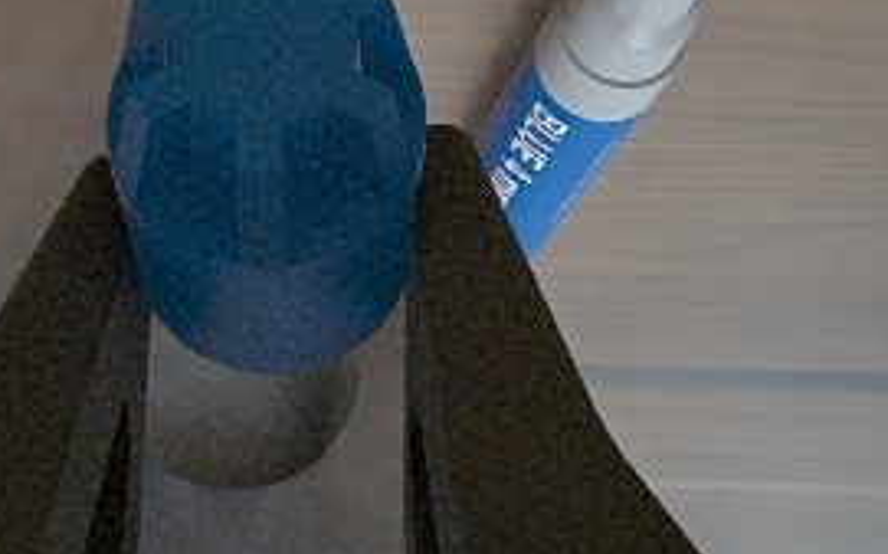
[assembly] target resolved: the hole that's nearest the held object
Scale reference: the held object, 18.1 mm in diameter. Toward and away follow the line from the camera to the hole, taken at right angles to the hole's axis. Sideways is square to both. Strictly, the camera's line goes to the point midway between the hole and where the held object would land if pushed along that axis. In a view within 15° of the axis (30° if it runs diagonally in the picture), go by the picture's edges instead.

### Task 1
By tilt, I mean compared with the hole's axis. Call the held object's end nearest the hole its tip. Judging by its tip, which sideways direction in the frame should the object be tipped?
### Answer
Left
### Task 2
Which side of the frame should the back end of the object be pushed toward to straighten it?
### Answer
Right
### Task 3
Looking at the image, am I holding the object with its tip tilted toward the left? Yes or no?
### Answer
No
